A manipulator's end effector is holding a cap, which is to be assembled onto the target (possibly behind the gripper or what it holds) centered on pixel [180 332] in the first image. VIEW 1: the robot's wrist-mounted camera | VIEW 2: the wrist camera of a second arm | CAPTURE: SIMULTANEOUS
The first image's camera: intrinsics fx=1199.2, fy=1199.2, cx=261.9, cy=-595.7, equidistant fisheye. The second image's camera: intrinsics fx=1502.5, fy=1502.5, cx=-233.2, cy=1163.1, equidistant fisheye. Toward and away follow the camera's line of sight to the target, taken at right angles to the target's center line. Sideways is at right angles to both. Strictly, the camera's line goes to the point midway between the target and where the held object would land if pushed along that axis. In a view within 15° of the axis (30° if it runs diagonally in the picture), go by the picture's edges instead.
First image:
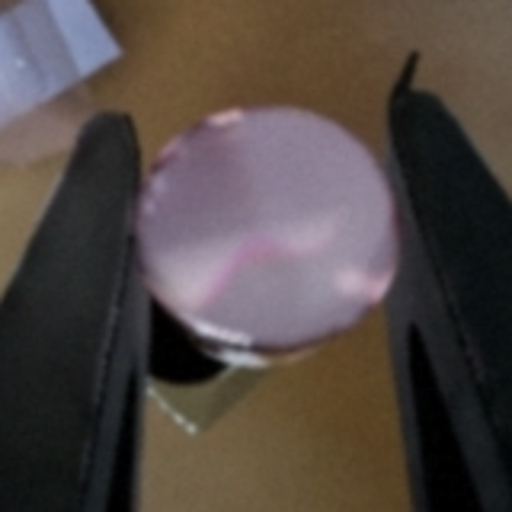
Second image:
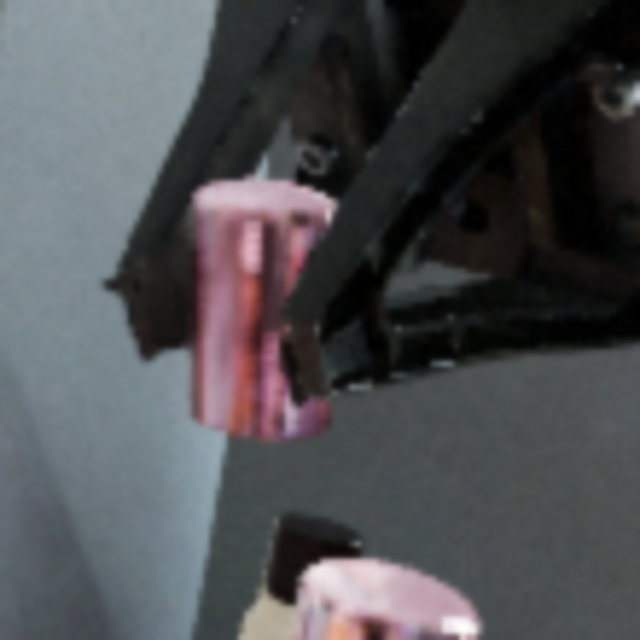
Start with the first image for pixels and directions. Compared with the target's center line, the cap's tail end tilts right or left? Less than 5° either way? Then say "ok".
ok

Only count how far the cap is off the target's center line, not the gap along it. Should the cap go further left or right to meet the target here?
left

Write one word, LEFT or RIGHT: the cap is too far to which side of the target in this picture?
RIGHT

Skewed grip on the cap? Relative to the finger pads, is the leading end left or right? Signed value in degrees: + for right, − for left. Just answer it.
0

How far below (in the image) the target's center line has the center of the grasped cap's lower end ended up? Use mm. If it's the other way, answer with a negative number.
-7.7

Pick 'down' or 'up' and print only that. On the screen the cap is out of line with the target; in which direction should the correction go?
down

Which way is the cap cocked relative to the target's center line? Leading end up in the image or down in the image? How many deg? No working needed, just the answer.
Down, 9°

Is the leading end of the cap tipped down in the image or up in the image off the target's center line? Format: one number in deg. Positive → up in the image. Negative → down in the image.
-9

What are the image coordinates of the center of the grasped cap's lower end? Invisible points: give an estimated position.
x=260, y=270

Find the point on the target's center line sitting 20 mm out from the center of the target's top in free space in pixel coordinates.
x=168, y=352

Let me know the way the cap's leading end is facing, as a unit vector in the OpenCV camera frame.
[-0.02, 0.74, 0.67]

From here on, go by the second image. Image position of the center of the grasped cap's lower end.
x=258, y=417

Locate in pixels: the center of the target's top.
x=320, y=527

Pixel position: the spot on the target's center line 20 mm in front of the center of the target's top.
x=346, y=388

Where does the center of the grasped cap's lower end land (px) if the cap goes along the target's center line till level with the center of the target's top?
x=242, y=513

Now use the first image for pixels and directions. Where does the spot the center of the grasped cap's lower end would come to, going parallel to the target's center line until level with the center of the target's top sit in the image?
x=259, y=264

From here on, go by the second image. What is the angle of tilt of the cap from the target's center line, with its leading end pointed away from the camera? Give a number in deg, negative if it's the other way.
+7
